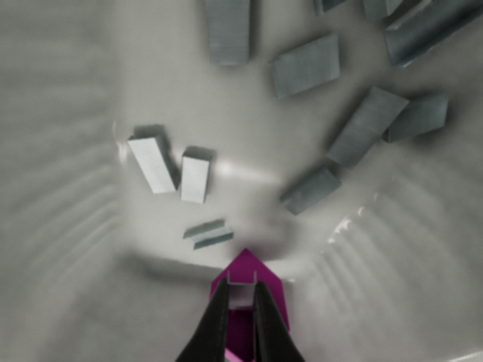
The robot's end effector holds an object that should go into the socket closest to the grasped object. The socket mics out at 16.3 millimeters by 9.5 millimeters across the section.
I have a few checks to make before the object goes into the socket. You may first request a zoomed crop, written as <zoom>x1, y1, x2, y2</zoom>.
<zoom>190, 250, 290, 350</zoom>
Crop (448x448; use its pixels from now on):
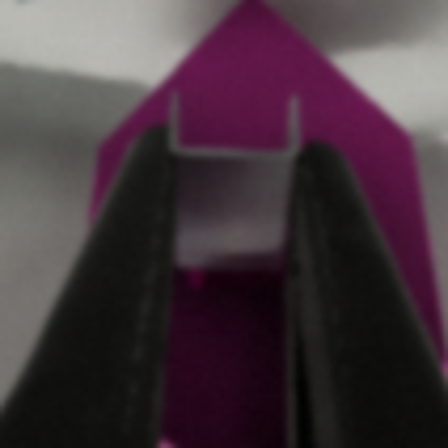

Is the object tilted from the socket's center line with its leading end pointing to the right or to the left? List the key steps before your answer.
Leading end at (229, 240)
20 mm back along its center line: (232, 163)
If it were straight, that would be at (214, 160)
The difference has a component of 17.2 px to the right
At about 9.32 px/mm, that's 17.2 / 9.32 = 1.8 mm
Its rear end leans asin(1.8 / 20) = 5° that way, so its leading end points to the left
=> left

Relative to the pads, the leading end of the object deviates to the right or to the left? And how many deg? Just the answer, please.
0°

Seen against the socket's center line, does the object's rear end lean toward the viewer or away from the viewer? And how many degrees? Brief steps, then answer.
Leading end at (229, 240)
20 mm back along its center line: (232, 163)
If it were straight, that would be at (214, 160)
The difference has a component of 7.0 px toward the viewer
At about 9.6 px/mm, that's 7.0 / 9.6 = 0.7 mm
Its rear end leans asin(0.7 / 20) = 2° that way, so its leading end points away from the viewer
=> toward, 2°

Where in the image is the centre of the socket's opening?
(254, 241)

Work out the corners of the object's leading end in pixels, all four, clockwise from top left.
(178, 211), (281, 213), (283, 270), (174, 267)

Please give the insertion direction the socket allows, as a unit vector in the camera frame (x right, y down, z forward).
[0.08, 0.82, 0.57]

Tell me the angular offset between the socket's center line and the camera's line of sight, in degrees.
21°

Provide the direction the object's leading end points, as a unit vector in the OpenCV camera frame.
[-0.02, 0.81, 0.59]

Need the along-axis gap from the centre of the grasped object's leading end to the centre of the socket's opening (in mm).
0.9 mm

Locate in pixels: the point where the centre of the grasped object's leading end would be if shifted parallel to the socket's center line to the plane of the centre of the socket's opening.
(230, 243)
